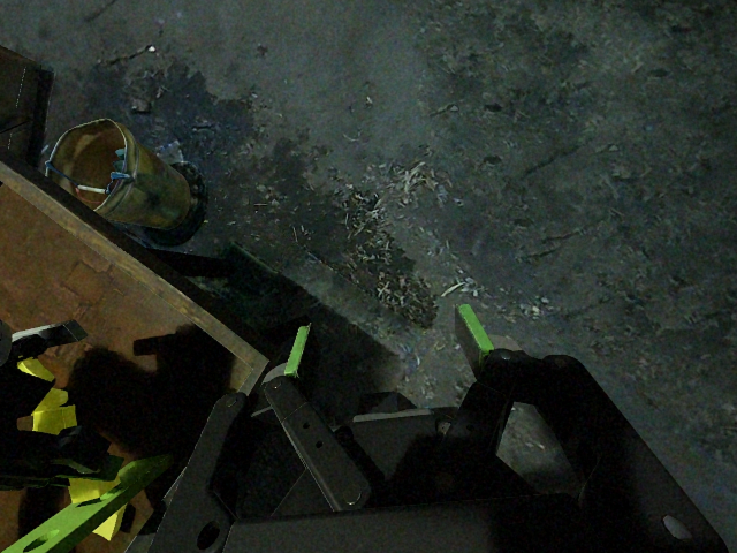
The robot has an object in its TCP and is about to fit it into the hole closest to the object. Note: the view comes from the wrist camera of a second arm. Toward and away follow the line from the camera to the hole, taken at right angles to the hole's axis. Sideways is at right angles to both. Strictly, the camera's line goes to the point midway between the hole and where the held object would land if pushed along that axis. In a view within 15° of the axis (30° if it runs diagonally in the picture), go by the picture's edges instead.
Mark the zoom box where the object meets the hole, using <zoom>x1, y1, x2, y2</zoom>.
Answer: <zoom>30, 420, 150, 540</zoom>
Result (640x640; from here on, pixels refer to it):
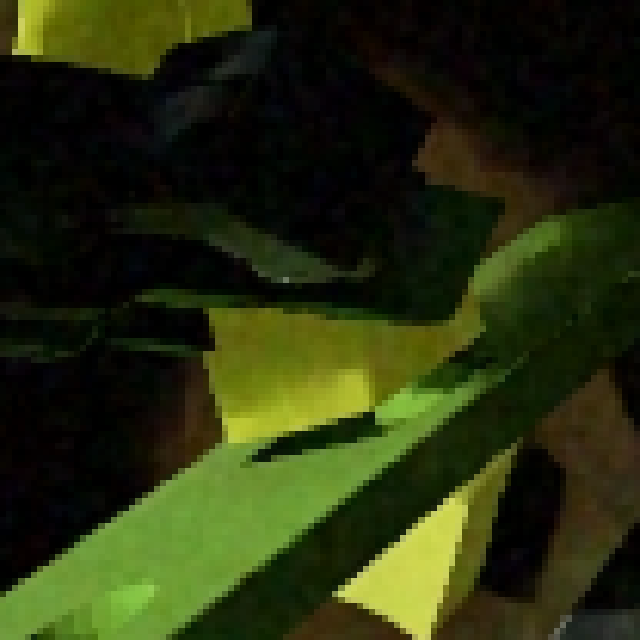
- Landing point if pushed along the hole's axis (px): (370, 427)
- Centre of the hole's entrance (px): (376, 407)
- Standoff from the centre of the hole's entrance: 9 mm
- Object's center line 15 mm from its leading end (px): (344, 323)
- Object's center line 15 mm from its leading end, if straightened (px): (350, 320)

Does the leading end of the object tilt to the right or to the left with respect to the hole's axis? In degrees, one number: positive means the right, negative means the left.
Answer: 3

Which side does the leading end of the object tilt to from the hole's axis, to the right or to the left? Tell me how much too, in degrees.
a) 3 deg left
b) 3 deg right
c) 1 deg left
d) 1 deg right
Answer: b

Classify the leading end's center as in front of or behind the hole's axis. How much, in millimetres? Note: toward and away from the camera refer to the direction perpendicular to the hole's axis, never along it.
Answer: Hard to tell from this view: probably between 18 mm in front and 2 mm in front. I'd look again from closer, or from another side.
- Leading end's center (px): (363, 388)
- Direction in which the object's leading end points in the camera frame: [0.27, 0.96, 0.00]
